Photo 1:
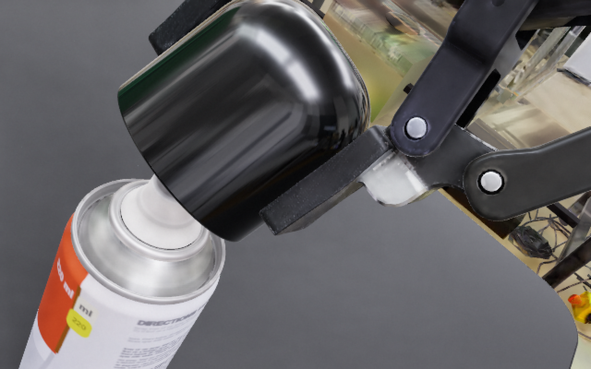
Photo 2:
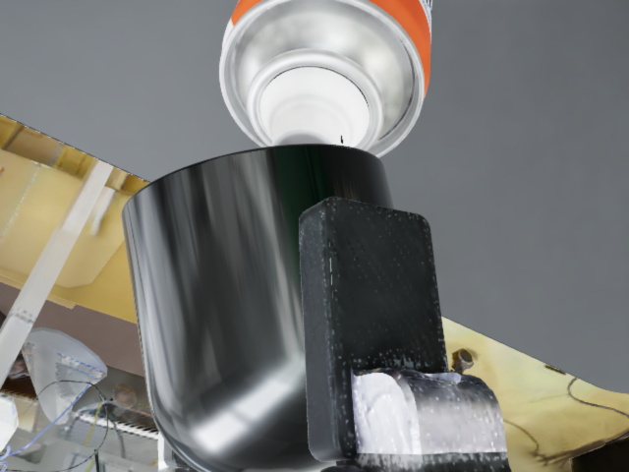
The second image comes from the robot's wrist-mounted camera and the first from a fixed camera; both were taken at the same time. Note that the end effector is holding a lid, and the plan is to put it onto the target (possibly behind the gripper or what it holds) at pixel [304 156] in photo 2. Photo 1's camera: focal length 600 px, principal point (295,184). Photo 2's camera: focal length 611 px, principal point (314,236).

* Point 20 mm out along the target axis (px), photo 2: (289,223)
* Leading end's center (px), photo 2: (257,200)
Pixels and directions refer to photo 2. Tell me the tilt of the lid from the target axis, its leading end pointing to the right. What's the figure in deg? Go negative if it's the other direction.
-25
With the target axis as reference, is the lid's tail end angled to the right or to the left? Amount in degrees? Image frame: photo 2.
25° right
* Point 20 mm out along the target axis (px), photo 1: (200,135)
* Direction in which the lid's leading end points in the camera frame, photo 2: [-0.21, -0.95, 0.24]
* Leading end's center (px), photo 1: (185,162)
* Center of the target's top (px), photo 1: (177,184)
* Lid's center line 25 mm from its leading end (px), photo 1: (257,108)
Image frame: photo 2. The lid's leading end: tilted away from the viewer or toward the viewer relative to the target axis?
Toward
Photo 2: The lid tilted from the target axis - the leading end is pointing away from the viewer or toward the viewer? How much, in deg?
24° toward
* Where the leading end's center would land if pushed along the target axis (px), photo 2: (271,151)
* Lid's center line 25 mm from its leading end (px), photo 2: (280,321)
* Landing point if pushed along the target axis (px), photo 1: (168,198)
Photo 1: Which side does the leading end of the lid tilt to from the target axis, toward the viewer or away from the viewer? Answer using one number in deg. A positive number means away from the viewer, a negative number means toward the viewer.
-22
